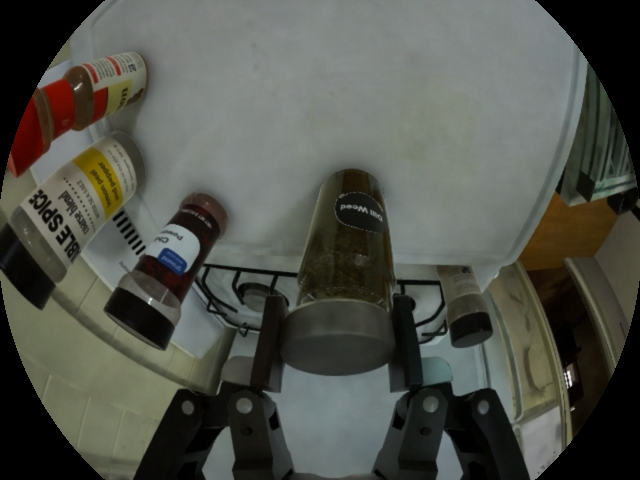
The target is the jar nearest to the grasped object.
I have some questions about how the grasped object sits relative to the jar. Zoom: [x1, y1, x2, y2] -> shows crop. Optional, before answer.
[260, 220, 460, 420]
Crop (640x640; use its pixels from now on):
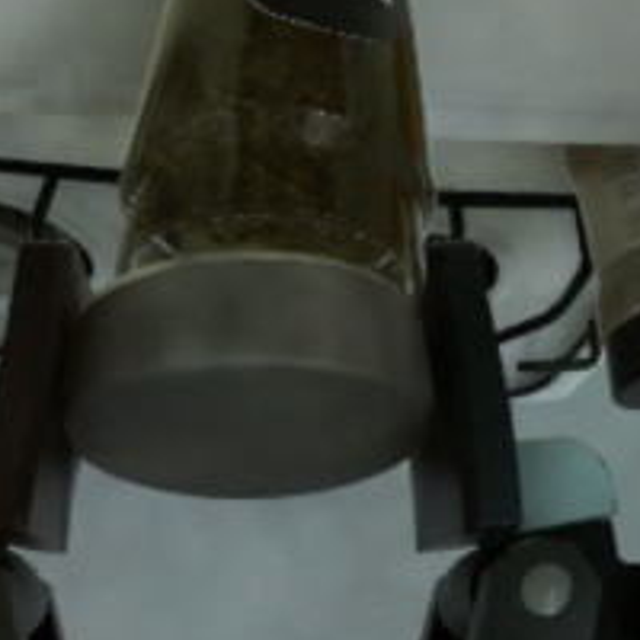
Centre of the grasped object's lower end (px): (247, 352)
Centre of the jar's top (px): (269, 296)
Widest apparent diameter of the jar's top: 311 px
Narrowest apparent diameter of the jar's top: 147 px
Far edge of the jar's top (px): (261, 357)
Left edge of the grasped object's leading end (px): (72, 345)
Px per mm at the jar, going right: 8.0
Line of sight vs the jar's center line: 62°
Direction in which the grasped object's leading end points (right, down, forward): [0.04, -0.62, 0.79]
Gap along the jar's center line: 5.6 mm
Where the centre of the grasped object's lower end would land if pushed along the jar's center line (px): (251, 314)

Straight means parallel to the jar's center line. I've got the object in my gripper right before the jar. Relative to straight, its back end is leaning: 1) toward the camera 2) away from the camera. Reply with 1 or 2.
1

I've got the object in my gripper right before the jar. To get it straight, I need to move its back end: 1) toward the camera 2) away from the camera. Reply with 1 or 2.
2

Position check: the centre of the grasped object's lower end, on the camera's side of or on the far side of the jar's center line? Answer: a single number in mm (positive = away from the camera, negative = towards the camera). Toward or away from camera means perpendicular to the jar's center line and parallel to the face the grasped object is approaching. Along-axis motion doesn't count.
+5.4

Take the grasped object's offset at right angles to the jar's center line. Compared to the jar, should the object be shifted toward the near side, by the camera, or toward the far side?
Toward the near side, 5.4 mm.

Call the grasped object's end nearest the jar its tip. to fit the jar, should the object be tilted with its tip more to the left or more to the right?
right
